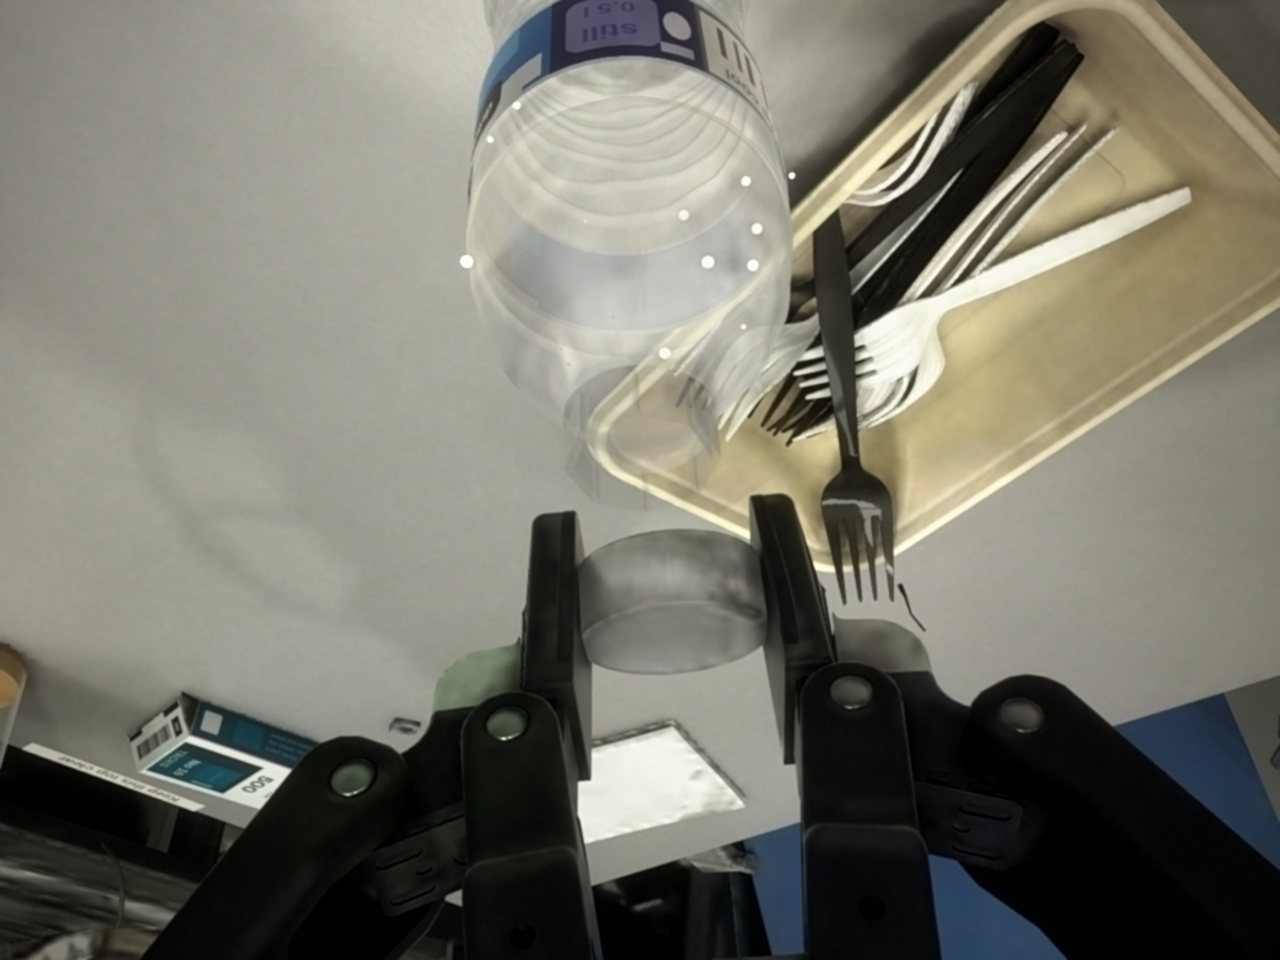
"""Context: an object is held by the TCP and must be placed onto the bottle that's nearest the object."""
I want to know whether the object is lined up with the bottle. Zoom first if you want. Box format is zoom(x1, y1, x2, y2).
zoom(490, 370, 920, 800)
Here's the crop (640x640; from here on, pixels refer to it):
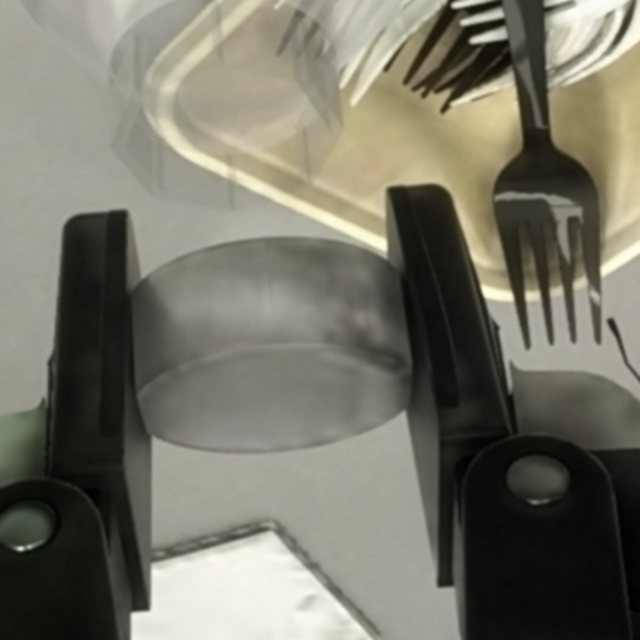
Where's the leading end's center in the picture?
(264, 298)
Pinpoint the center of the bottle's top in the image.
(226, 138)
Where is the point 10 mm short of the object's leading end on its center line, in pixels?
(273, 387)
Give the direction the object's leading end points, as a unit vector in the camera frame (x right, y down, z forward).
[-0.07, -0.86, 0.51]
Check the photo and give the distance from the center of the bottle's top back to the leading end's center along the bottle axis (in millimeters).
11.8
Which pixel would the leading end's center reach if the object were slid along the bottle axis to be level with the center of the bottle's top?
(258, 211)
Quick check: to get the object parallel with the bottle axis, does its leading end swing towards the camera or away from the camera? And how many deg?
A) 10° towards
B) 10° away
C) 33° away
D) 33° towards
B
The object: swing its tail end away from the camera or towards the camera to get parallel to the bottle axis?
Towards
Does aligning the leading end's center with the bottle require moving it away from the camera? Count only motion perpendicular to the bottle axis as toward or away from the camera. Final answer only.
No
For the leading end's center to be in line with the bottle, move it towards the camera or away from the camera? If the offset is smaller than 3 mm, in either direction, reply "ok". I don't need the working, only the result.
Towards
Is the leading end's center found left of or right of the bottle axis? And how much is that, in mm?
3.0 mm right
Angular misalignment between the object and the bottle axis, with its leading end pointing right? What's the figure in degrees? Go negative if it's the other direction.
-1
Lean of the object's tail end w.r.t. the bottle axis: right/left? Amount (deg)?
1° right
